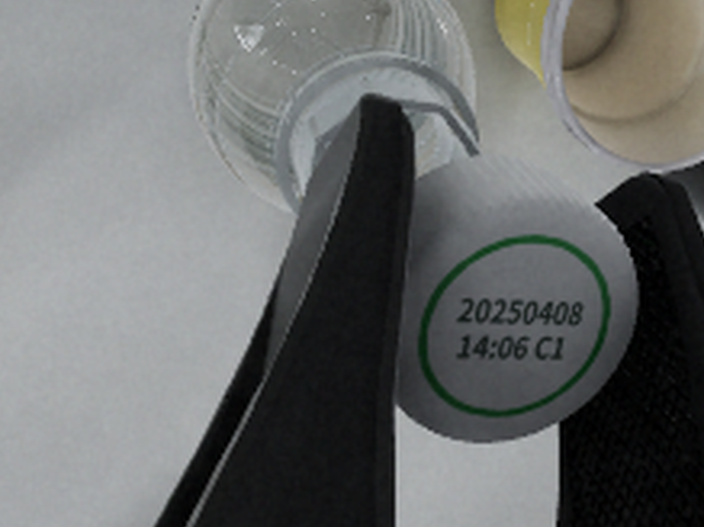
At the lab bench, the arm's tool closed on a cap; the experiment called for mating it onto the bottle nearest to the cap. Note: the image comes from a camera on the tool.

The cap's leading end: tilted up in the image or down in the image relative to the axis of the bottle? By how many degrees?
up, 0.4 degrees

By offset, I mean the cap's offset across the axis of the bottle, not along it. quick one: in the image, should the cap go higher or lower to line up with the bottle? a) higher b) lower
a

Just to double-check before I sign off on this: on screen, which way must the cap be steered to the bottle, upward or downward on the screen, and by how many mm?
Upward, 6.1 mm

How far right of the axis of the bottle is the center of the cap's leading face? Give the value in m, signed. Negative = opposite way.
0.0064

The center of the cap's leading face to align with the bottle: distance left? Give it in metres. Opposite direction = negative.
0.0064

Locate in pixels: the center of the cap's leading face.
(480, 271)

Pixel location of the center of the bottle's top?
(398, 184)

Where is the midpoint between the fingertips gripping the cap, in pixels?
(503, 173)

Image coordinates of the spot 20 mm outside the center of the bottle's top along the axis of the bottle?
(432, 241)

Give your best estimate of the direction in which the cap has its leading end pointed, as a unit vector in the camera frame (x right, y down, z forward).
[-0.34, -0.30, 0.89]

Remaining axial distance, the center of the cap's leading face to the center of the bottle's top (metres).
0.0178 m

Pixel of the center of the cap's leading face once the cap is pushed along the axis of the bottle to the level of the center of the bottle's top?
(444, 218)

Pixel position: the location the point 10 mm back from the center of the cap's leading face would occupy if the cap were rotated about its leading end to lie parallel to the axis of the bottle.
(505, 309)
